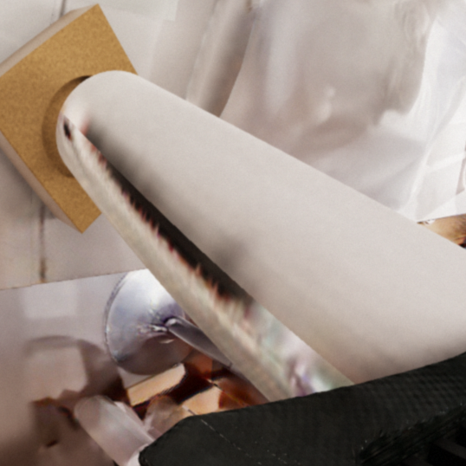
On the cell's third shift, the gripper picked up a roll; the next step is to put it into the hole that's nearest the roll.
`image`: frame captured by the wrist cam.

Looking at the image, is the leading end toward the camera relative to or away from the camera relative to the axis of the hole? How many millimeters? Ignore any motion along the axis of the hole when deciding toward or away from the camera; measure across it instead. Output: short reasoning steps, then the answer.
Leading end at (110, 127), hole at (90, 129)
Gap along the axis ≈ 37.6 mm
Pushed straight in, it lands at (81, 122)
Its miss has a component of 10.1 px toward the camera
Scale that way ≈ 1.47 px/mm
Offset = 10.1 / 1.47 = 6.9 mm
Answer: Toward, 6.9 mm
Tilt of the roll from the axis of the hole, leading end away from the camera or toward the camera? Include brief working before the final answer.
Leading end at (110, 127)
50 mm back along its center line: (147, 159)
If it were straight, that would be at (162, 137)
The difference has a component of 8.0 px toward the camera
At about 1.82 px/mm, that's 8.0 / 1.82 = 4.4 mm
Its tail end leans asin(4.4 / 50) = 5° that way, so its leading end points away from the camera
Answer: Away
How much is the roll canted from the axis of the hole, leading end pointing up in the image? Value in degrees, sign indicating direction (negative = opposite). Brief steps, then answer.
Leading end at (110, 127)
50 mm back along its center line: (147, 159)
If it were straight, that would be at (162, 137)
The difference has a component of 23.6 px down in the image
At about 2.24 px/mm, that's 23.6 / 2.24 = 10.5 mm
Its tail end leans asin(10.5 / 50) = 12° that way, so its leading end points up in the image
Answer: 12
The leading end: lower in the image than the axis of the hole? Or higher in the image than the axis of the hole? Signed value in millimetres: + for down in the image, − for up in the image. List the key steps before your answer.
Leading end at (110, 127), hole at (90, 129)
Gap along the axis ≈ 37.6 mm
Pushed straight in, it lands at (81, 122)
Its miss has a component of 5.2 px up in the image
Scale that way ≈ 1.69 px/mm
Offset = 5.2 / 1.69 = 3.1 mm
Answer: -3.1
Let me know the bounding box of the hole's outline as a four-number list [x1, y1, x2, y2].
[41, 75, 135, 182]
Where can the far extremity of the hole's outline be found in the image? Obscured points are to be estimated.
(134, 138)
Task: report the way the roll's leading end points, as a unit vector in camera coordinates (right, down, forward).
[-0.67, -0.38, 0.64]
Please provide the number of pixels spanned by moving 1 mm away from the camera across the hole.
1.5
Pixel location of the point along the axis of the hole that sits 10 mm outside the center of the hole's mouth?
(97, 130)
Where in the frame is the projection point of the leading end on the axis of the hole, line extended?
(120, 135)
